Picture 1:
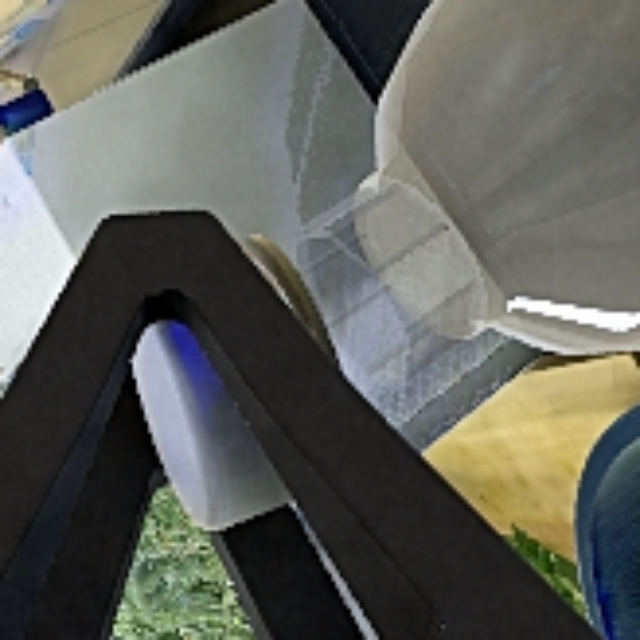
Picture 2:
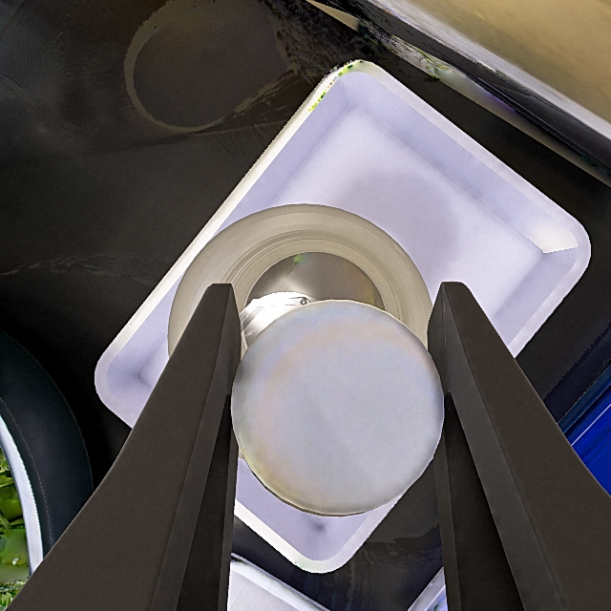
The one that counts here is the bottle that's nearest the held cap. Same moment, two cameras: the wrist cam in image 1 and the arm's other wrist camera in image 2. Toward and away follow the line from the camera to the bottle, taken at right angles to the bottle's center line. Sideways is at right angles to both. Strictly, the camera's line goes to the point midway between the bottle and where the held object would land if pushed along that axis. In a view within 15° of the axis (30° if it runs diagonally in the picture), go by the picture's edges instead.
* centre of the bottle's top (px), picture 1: [346, 305]
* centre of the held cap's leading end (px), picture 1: [295, 361]
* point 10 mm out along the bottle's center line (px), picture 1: [294, 340]
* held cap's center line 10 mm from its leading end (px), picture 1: [223, 386]
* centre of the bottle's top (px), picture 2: [281, 359]
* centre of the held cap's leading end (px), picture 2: [333, 412]
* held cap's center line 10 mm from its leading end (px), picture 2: [335, 406]
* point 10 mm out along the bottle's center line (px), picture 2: [277, 364]
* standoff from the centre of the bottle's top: 16.7 mm
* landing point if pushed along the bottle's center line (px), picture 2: [332, 397]
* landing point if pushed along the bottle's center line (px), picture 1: [389, 295]

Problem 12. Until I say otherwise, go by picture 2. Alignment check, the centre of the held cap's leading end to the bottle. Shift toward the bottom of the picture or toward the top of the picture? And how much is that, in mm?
7.3 mm up

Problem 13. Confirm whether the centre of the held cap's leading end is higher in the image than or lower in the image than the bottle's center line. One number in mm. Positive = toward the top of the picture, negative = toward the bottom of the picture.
-7.3

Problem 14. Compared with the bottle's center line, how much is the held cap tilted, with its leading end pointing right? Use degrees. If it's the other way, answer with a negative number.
-1

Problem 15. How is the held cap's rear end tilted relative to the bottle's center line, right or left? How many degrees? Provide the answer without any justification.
1° right

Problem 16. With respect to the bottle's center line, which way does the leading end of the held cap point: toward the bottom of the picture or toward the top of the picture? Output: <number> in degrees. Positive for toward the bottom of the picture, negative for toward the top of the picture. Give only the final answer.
15

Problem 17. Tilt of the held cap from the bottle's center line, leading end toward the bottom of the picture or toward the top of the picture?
down

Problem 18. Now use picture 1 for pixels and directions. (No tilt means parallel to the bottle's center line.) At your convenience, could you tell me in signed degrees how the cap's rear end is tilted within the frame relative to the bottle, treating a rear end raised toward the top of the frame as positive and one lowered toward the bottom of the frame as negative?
+14°
